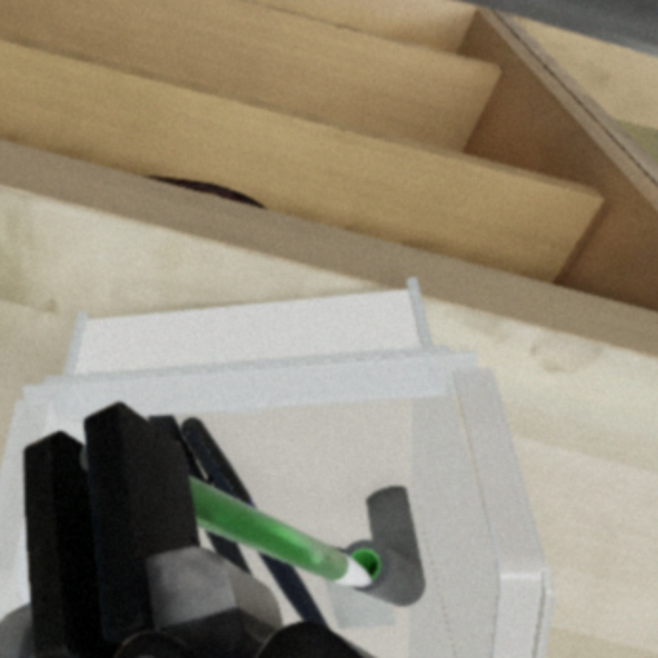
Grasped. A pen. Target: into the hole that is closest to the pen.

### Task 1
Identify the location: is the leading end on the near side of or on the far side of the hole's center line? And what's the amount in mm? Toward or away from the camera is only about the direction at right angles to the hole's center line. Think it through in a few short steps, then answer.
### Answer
Leading end at (369, 581), hole at (364, 565)
Gap along the axis ≈ 16.6 mm
Pushed straight in, it lands at (386, 589)
Its miss has a component of 30.3 px to the near side
Scale that way ≈ 3.15 px/mm
Offset = 30.3 / 3.15 = 9.6 mm
=> 9.6 mm to the near side
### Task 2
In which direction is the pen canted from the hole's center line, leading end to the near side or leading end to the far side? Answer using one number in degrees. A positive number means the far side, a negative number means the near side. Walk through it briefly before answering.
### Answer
If it were straight, the pen would be seen about 20° from end-on
It's seen about 18° from end-on
Its rear end leans 20 - 18 = 2° to the near side, so its leading end points to the far side
=> 2
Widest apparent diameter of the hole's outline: 28 px
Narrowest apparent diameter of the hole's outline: 27 px
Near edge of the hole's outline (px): (376, 570)
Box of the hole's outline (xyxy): [350, 551, 377, 578]
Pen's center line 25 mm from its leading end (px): (341, 568)
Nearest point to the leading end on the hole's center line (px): (345, 556)
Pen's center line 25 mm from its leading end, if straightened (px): (339, 568)
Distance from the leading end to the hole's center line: 10.4 mm
